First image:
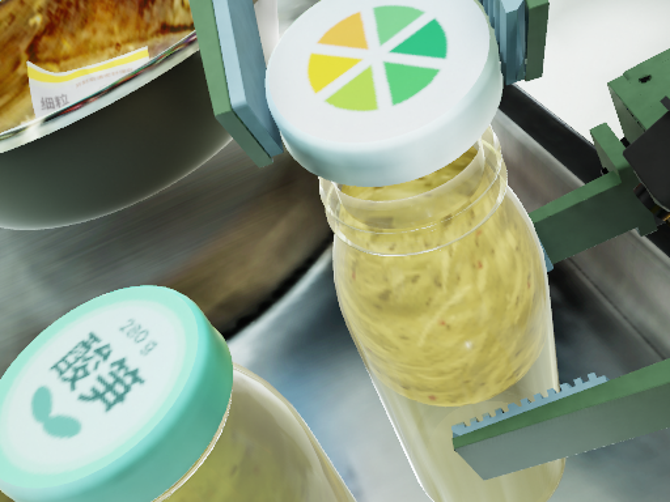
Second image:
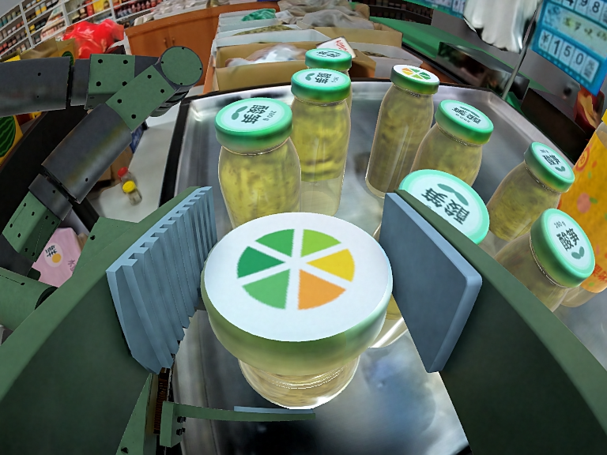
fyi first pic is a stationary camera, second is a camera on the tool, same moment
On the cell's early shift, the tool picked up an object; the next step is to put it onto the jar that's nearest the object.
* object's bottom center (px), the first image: x=386, y=94
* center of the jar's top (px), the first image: x=401, y=147
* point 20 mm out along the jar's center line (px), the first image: x=381, y=77
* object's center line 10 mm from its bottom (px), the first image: x=377, y=63
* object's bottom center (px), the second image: x=296, y=294
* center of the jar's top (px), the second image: x=297, y=315
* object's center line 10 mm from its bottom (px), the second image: x=296, y=269
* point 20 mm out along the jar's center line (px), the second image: x=296, y=290
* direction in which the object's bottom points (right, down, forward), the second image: [0.00, 0.82, 0.58]
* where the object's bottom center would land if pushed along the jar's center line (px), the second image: x=297, y=312
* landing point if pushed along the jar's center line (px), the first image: x=401, y=149
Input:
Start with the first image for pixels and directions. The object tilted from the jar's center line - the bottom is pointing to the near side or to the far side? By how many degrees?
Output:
16° to the far side
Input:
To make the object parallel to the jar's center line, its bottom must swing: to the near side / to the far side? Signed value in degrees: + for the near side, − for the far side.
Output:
+16
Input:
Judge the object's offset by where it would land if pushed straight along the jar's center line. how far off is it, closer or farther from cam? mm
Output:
closer, 0.9 mm
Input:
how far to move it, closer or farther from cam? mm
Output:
farther, 0.9 mm
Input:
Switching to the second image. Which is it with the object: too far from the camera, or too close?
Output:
Too far from the camera, 0.9 mm.
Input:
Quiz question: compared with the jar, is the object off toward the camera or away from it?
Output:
Away from it
